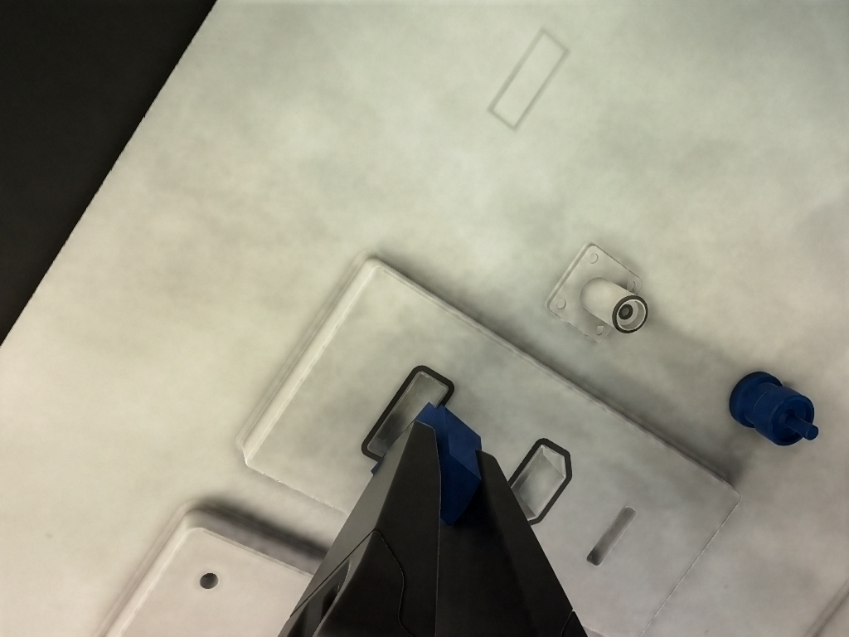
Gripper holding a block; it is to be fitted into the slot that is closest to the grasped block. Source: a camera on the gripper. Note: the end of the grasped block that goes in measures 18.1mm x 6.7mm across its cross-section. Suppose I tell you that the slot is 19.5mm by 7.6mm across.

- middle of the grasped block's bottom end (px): [411, 446]
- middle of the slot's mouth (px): [408, 418]
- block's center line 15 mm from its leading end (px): [432, 470]
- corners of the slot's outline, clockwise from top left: [420, 372], [447, 388], [396, 462], [368, 447]
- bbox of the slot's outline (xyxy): [368, 372, 447, 462]
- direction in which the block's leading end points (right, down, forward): [-0.27, -0.15, 0.95]
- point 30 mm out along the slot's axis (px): [453, 486]
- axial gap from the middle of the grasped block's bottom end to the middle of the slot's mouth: 9.9 mm
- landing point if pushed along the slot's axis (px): [398, 425]
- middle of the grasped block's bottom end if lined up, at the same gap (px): [421, 438]
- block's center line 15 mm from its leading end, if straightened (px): [434, 481]
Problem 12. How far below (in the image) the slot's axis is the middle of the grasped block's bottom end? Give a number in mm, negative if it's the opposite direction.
1.5
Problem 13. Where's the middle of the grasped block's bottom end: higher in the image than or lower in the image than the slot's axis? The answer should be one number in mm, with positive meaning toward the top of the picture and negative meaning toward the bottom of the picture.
-1.5
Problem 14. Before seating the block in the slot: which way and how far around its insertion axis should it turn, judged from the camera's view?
counterclockwise 9°
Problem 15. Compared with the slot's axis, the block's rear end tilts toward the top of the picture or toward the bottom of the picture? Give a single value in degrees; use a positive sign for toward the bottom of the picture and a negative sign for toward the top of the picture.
-9
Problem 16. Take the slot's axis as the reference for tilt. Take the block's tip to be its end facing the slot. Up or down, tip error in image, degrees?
Down 9°
